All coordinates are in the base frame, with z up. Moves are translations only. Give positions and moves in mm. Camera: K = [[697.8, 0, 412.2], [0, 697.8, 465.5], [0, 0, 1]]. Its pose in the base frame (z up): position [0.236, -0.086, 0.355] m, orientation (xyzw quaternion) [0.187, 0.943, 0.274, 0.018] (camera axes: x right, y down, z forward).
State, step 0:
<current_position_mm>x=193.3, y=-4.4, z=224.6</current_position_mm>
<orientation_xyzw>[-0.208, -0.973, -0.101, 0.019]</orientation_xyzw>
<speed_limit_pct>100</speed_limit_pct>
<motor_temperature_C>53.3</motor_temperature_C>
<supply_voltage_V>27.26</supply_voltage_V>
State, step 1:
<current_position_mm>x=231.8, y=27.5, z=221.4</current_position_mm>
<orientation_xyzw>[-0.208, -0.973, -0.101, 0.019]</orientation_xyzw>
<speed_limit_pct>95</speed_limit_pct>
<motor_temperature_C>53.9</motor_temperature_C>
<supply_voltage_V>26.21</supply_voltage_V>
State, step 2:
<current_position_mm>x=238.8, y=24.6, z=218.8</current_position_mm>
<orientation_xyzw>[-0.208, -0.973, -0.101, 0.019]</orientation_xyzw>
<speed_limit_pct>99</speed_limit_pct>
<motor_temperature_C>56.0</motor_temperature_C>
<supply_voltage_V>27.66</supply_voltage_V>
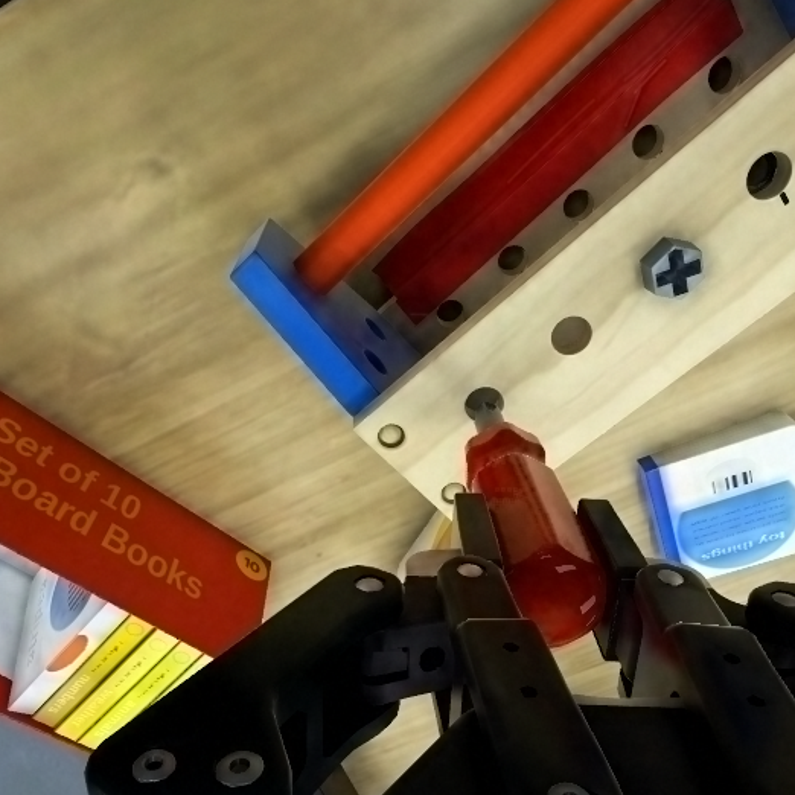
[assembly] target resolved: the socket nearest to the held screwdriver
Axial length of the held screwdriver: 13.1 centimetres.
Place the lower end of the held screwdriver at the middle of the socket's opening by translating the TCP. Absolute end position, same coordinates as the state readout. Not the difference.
x=238.5, y=25.1, z=216.4
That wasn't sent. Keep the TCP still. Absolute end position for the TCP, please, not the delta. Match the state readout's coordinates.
x=238.8, y=24.6, z=218.8
